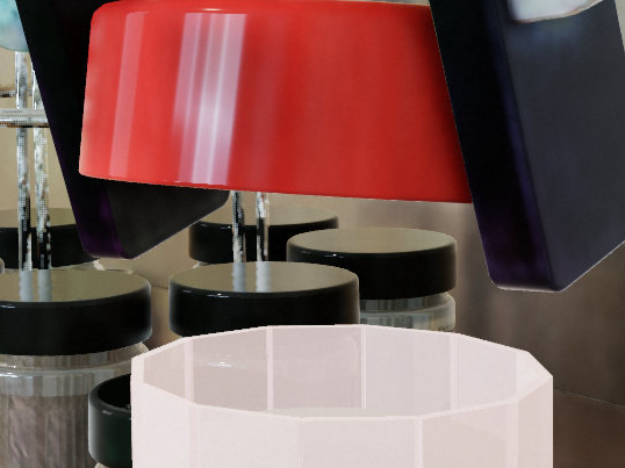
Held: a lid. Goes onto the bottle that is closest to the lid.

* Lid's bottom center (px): [321, 188]
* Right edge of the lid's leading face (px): [571, 204]
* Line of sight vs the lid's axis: 88 degrees
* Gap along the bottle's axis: 21.2 mm
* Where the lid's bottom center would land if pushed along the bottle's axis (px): [323, 374]
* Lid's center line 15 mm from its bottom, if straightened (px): [319, 55]

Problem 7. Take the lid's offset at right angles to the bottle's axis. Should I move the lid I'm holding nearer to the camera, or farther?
I should move it farther.

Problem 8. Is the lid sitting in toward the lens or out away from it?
in

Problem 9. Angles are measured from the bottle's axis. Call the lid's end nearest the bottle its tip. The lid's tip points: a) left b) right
a

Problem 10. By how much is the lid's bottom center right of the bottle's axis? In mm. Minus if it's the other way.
-1.3

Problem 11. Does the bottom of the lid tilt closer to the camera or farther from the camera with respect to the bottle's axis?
Closer

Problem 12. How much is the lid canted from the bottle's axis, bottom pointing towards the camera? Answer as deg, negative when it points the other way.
5
